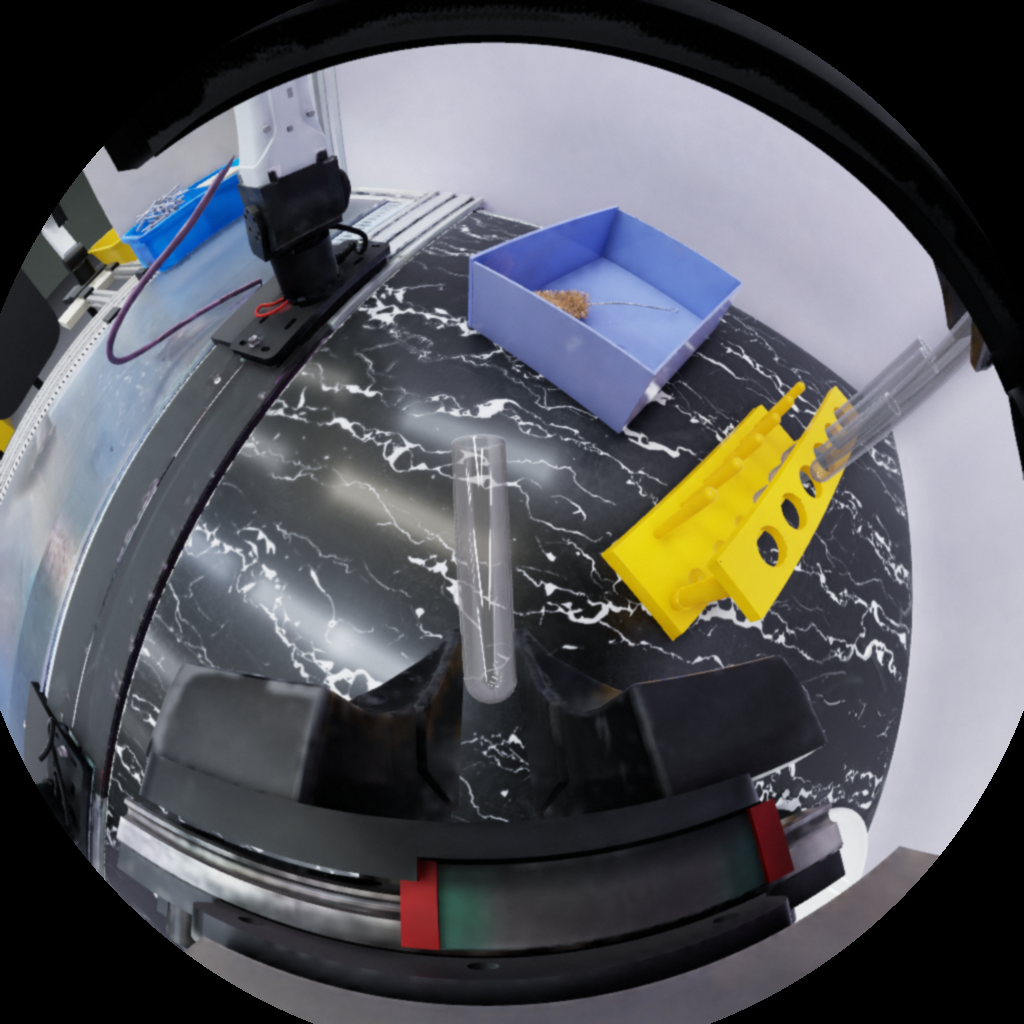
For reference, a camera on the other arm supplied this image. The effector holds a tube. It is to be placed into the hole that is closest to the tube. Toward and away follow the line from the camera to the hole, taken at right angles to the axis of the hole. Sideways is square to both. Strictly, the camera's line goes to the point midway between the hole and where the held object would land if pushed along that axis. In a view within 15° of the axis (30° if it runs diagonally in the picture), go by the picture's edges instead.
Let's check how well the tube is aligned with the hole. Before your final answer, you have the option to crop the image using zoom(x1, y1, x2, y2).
zoom(790, 410, 890, 510)
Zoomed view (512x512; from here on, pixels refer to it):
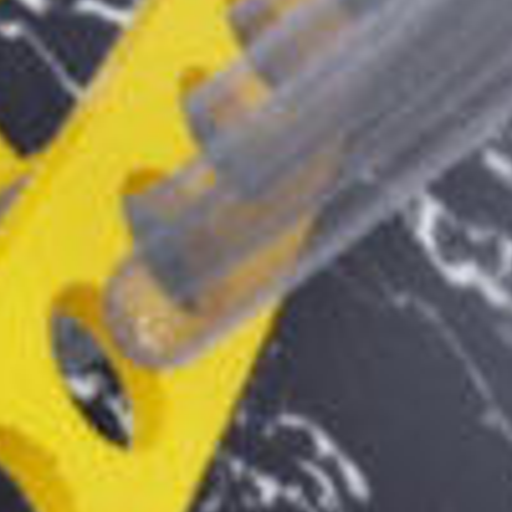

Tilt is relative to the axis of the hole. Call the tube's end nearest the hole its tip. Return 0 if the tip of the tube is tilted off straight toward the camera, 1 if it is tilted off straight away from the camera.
1

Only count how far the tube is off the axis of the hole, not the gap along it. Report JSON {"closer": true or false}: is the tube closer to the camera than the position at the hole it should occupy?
{"closer": false}

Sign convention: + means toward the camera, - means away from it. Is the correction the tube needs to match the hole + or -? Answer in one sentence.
The correction is +.

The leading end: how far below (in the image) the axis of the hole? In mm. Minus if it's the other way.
-2

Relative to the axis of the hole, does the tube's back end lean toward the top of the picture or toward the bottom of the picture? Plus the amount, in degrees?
2 degrees up

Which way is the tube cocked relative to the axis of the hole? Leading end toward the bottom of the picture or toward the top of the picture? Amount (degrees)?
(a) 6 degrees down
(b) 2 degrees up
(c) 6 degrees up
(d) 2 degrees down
d
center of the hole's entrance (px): (109, 366)
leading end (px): (120, 336)
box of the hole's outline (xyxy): [49, 283, 167, 451]
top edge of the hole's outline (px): (65, 286)
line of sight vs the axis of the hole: 56 degrees
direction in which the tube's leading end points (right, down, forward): [-0.03, 0.38, 0.92]
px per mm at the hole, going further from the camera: 4.3
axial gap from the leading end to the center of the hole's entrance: 2 mm
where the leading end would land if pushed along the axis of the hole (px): (111, 342)
